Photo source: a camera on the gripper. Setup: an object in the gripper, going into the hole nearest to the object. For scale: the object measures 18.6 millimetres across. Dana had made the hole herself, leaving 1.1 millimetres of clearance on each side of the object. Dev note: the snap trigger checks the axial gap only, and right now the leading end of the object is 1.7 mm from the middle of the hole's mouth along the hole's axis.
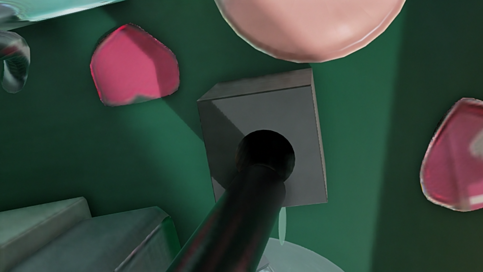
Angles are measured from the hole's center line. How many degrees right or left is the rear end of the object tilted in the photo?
5° left.

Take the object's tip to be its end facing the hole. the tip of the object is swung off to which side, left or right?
right

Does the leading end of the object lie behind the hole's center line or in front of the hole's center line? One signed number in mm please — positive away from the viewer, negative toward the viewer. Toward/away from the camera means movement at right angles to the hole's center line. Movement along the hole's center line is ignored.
10.7

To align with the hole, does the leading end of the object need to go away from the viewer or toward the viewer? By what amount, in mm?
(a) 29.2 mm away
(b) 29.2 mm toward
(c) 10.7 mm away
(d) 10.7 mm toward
d
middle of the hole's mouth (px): (264, 159)
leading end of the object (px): (259, 190)
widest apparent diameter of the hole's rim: 60 px
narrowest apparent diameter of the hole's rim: 57 px
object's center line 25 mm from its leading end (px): (244, 216)
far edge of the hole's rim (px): (256, 186)
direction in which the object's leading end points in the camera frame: [0.21, -0.22, 0.95]
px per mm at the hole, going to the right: 2.9
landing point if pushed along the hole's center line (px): (259, 188)
